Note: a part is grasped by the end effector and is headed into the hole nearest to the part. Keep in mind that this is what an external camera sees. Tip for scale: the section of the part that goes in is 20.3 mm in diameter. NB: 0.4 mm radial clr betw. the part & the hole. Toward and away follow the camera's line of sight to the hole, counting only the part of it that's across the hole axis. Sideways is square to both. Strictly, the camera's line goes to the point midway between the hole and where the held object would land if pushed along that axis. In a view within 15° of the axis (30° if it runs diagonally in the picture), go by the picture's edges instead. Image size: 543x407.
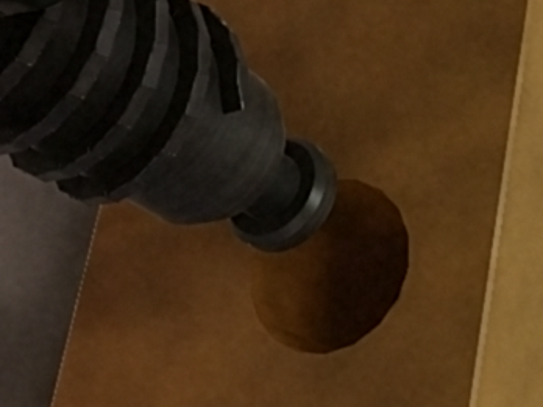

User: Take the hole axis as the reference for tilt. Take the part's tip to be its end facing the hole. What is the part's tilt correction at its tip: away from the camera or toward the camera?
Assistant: The tip needs 6° away from the camera.

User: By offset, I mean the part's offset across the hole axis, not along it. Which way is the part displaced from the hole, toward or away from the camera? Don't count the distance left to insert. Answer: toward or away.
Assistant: toward

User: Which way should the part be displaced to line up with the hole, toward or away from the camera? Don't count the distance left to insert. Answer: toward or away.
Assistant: away

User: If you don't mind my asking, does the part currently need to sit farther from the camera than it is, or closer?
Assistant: farther

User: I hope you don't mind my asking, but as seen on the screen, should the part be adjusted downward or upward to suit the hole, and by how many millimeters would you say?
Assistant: Downward, 4.3 mm

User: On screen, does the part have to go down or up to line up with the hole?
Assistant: Down

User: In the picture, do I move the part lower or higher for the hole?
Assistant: Move it lower in the picture.

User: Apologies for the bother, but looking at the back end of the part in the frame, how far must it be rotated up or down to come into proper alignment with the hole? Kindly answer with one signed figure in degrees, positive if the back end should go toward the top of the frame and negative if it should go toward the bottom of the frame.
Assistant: -3°

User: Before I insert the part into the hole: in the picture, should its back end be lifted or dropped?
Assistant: Dropped

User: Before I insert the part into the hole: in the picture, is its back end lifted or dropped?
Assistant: Lifted
